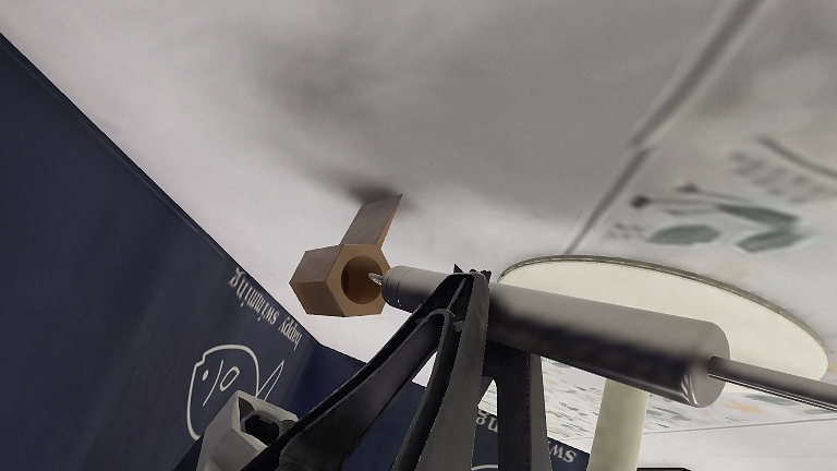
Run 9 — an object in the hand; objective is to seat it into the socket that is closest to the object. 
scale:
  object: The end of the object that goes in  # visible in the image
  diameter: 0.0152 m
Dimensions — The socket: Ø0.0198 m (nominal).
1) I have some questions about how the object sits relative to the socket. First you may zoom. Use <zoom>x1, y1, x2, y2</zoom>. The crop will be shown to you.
<zoom>320, 220, 470, 370</zoom>
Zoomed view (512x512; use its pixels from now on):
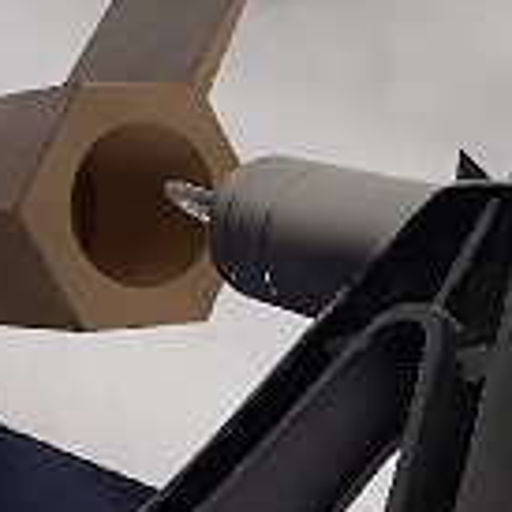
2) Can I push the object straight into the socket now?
Not yet. Swing the object's tail end 8° up in the image and 3° away from the camera, pivoting on its leading end. Then guide it straight in.
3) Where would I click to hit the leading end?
(189,206)
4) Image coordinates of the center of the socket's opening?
(145,204)
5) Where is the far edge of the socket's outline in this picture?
(216,201)
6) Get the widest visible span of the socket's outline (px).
168
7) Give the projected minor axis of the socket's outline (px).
145
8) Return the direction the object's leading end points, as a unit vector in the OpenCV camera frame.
[-0.55, -0.04, 0.83]
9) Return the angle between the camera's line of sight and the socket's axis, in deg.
30
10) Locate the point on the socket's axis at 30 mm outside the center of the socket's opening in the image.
(291,197)
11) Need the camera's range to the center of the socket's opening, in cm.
19.5 cm
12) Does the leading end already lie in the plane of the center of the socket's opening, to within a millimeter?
No
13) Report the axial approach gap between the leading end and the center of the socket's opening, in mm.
10.1
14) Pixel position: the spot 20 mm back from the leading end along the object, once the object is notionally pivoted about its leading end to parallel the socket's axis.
(291,201)
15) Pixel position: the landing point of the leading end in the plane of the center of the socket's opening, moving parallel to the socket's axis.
(145,208)
